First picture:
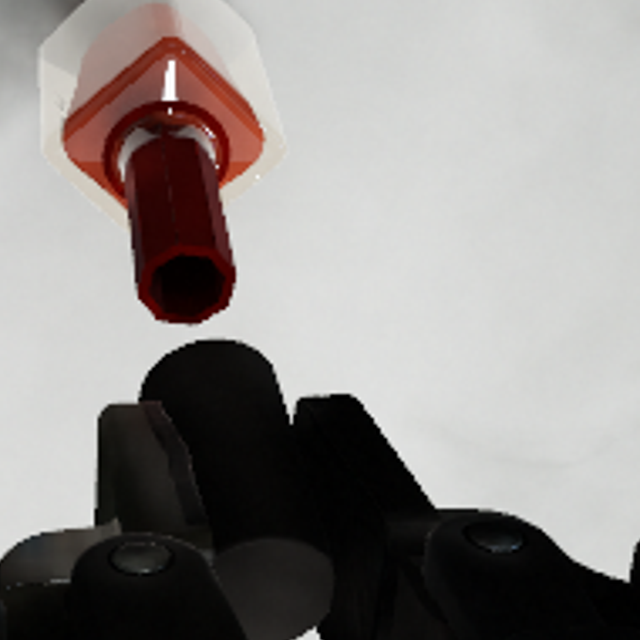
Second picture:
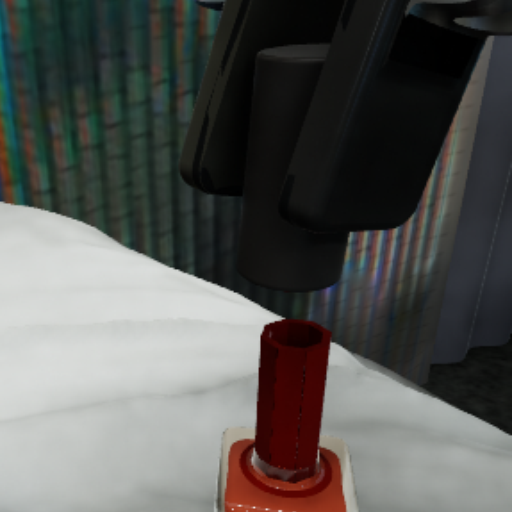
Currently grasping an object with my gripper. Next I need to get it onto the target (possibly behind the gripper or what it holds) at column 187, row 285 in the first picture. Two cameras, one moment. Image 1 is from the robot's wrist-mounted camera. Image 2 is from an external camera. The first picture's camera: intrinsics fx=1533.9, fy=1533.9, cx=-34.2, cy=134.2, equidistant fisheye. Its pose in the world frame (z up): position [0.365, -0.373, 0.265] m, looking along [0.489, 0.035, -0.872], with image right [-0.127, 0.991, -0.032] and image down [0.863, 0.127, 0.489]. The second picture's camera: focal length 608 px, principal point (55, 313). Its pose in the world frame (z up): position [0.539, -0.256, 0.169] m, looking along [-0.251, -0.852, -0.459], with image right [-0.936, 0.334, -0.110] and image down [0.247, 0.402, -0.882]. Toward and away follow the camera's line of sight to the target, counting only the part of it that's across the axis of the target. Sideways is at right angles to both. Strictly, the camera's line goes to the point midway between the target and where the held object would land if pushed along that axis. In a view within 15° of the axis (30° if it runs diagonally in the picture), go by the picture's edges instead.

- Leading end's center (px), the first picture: (208, 394)
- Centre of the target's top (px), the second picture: (295, 334)
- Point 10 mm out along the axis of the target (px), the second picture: (299, 286)
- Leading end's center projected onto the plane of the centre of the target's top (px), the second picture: (281, 347)
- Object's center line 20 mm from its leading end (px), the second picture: (304, 152)
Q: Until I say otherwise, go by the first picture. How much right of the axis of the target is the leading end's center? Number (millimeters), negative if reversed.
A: 0.6
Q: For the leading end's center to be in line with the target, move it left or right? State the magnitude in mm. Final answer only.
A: 0.6 mm left
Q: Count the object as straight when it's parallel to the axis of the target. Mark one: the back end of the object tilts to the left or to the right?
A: right
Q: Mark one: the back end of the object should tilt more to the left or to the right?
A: left
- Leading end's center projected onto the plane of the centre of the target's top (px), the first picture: (196, 319)
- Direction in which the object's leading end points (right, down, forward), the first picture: [-0.02, -0.46, 0.89]
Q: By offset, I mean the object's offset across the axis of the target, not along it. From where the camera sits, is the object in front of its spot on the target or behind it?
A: behind
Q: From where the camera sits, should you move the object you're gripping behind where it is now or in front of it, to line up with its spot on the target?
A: In front
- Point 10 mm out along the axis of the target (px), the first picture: (194, 333)
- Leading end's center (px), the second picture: (287, 270)
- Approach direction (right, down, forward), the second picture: [0.11, 0.88, 0.46]
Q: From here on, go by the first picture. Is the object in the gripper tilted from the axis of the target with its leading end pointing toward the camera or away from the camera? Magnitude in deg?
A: 1 degree away
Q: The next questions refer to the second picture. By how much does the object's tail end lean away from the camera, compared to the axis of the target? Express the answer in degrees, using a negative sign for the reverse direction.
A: -1
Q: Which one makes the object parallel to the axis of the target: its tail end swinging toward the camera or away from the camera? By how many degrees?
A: 1 degree away
